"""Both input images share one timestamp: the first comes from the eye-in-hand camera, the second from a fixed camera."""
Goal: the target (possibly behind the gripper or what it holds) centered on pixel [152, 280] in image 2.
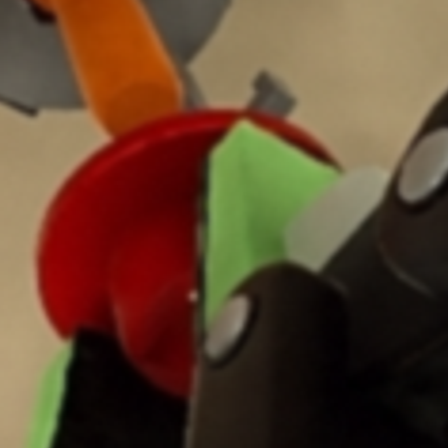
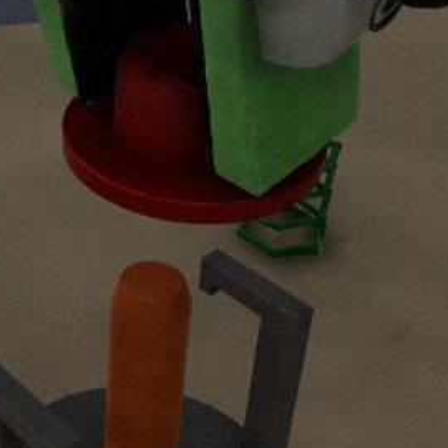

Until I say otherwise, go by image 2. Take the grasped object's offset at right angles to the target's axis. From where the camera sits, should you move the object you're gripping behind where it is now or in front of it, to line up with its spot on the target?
In front

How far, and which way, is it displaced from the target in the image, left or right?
4.4 mm right

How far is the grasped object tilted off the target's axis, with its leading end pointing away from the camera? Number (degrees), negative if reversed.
2

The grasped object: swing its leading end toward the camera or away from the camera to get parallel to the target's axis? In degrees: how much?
toward, 2°
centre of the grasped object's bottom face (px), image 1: (200, 246)
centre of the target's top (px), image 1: (142, 113)
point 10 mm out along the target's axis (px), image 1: (157, 149)
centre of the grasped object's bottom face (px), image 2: (190, 145)
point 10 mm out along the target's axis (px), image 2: (155, 233)
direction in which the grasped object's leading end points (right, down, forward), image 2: [0.02, 0.83, 0.56]
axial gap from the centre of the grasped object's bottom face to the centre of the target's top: 26.6 mm
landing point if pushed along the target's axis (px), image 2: (178, 278)
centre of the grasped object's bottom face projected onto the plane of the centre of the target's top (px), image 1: (153, 137)
